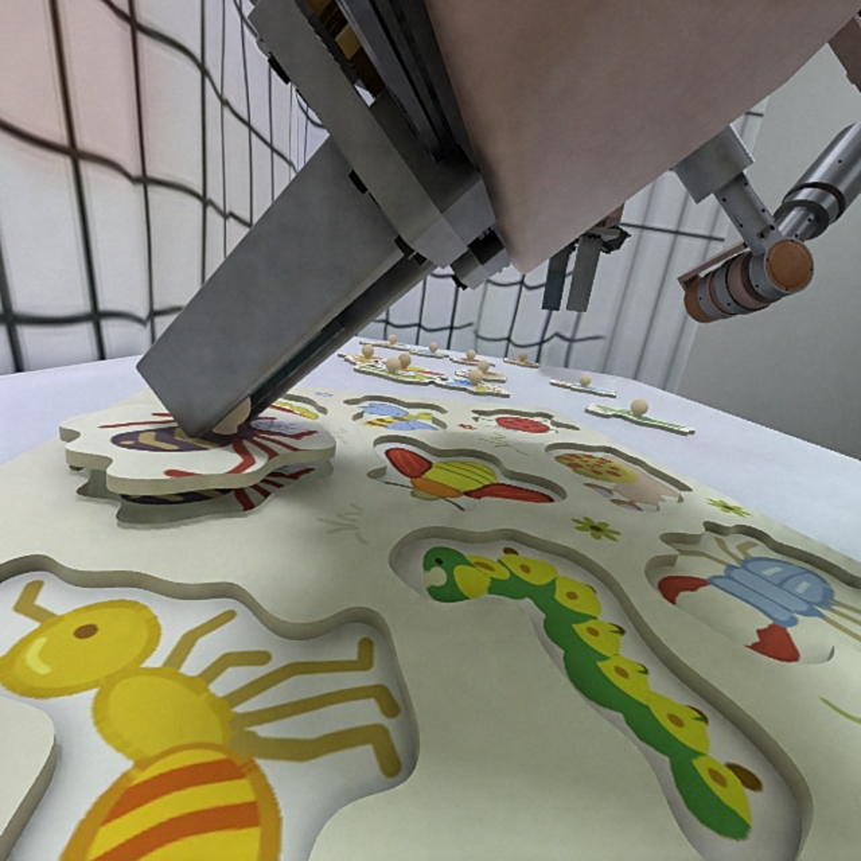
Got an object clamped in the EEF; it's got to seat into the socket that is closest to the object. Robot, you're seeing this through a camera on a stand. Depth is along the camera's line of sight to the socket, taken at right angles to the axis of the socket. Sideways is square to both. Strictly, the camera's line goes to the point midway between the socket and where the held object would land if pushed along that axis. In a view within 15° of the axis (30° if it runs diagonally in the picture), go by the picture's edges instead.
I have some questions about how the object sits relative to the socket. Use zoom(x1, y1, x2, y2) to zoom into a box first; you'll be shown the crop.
zoom(0, 220, 480, 700)
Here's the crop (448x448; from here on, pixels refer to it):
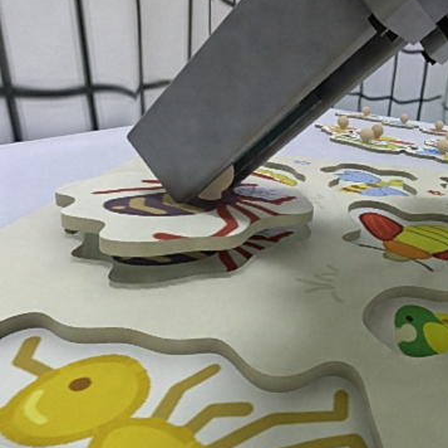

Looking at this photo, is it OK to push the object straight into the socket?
Not yet. Move the object 0.7 mm right and 3.7 mm to the far side. Then push it straight in.

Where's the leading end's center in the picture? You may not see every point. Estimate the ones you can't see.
[200, 208]

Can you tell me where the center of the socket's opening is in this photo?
[202, 228]

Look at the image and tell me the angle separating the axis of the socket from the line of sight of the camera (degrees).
68

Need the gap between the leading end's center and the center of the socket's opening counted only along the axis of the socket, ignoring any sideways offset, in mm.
7.7

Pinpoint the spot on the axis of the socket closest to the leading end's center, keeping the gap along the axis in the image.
[202, 204]

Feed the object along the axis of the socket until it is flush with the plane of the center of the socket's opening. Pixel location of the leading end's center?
[200, 233]
